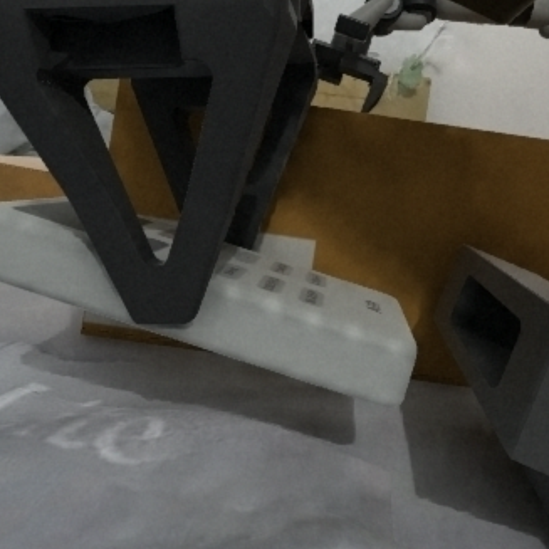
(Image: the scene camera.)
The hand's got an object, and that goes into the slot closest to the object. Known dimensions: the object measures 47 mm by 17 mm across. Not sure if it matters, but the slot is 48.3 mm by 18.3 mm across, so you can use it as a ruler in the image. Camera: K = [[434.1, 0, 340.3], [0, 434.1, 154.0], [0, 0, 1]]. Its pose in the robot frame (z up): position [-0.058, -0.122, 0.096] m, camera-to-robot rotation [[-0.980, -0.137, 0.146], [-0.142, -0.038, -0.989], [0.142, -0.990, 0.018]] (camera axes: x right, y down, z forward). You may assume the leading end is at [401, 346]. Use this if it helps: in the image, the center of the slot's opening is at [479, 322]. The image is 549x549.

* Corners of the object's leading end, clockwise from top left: [400, 298], [422, 348], [403, 412], [386, 344]
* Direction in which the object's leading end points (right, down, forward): [0.95, 0.30, -0.02]
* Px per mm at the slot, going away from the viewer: 1.4
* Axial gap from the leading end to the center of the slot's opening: 18 mm
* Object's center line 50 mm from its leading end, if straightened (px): [246, 279]
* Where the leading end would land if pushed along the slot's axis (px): [459, 370]
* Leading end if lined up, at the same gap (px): [421, 297]
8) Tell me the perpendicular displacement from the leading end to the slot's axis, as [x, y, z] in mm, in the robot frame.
[-3.8, -0.7, 14.9]
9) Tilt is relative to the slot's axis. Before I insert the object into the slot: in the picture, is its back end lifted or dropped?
Dropped
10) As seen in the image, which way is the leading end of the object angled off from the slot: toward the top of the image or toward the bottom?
top
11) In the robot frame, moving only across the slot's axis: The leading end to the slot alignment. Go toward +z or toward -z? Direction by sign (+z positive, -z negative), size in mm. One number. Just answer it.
15
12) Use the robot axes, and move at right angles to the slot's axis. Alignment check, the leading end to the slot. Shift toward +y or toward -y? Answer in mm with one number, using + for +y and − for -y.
-1
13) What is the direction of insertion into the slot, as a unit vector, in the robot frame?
[-0.96, -0.12, -0.25]
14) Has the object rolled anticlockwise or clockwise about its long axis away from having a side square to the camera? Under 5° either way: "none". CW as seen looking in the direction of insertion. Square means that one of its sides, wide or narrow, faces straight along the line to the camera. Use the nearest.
Clockwise
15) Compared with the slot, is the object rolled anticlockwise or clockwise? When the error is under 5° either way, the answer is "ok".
ok
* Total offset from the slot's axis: 15 mm
